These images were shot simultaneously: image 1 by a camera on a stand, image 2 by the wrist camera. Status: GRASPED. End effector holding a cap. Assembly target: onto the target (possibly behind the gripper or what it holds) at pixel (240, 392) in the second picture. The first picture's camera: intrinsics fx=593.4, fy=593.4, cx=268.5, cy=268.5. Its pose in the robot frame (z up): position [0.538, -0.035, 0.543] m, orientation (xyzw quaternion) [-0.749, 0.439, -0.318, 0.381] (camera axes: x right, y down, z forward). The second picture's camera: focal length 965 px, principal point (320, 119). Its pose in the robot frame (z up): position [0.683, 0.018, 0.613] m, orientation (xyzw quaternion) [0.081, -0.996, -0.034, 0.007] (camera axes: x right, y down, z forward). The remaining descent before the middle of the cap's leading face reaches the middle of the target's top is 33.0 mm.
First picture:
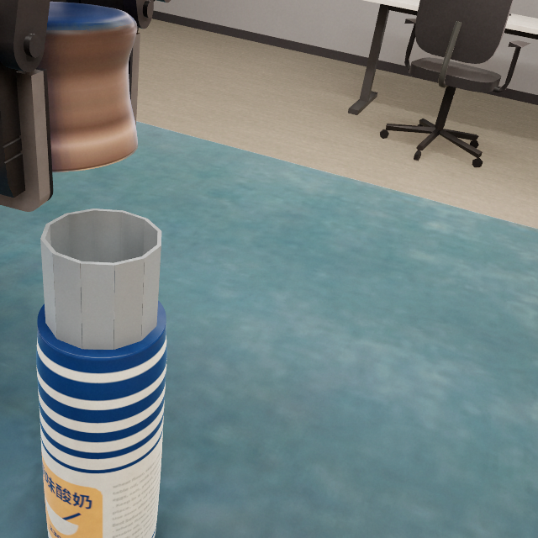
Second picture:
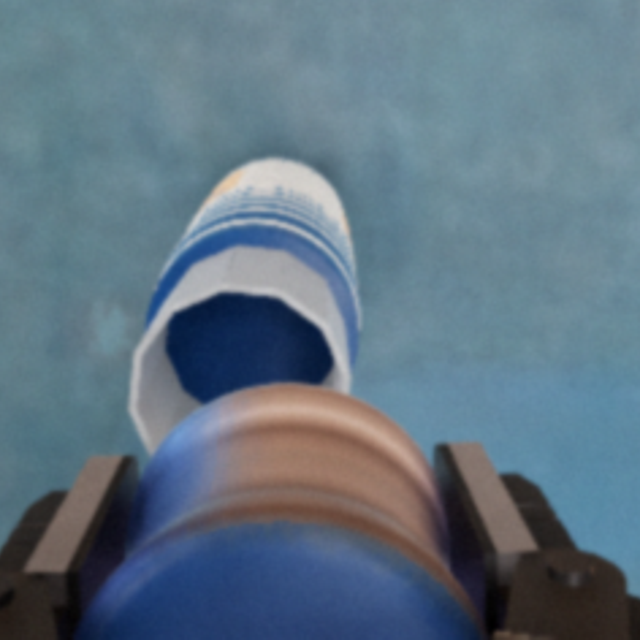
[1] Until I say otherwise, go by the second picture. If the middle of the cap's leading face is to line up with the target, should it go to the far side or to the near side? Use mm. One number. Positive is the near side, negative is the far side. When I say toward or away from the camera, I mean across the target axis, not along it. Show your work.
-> The second picture: leading end at (288, 532), target at (240, 392)
The first picture: leading end at (59, 145), target at (103, 234)
Let g be the gap along the axis, d the offset away from the second picture's camera, and s the offset to the right in the second picture
s ≈ 10.7 mm
In the second picture it looks 18.1 mm out along the axis: 0.34 g + 0.94 d - 0.08 s = 18.1
In the first picture it looks 27.1 mm out along the axis: 0.88 g + 0.28 d - 0.39 s = 27.1
Solving: g = 32.9 mm, d = 8.3 mm
Answer: +8.3
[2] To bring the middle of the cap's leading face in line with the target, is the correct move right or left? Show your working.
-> Leading end at (288, 532), target at (240, 392)
Gap along the axis ≈ 33.0 mm
Pushed straight on, it lands at (293, 443)
Its miss has a component of 59.0 px right
Scale that way ≈ 5.5 px/mm
Offset = 59.0 / 5.5 = 10.7 mm
Answer: Left
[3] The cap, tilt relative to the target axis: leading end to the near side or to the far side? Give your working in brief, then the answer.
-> If it were straight, the cap would be seen about 27° from end-on
It's seen about 32° from end-on
Its back end leans 32 - 27 = 5° to the far side, so its leading end points to the near side
Answer: Near side
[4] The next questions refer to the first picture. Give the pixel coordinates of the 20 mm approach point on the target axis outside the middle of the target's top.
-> (103, 181)
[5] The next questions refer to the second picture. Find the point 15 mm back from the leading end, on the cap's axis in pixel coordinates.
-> (286, 598)
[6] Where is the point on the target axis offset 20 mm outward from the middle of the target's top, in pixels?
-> (230, 436)
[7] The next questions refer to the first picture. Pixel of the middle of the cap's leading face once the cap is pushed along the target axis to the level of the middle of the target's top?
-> (63, 239)
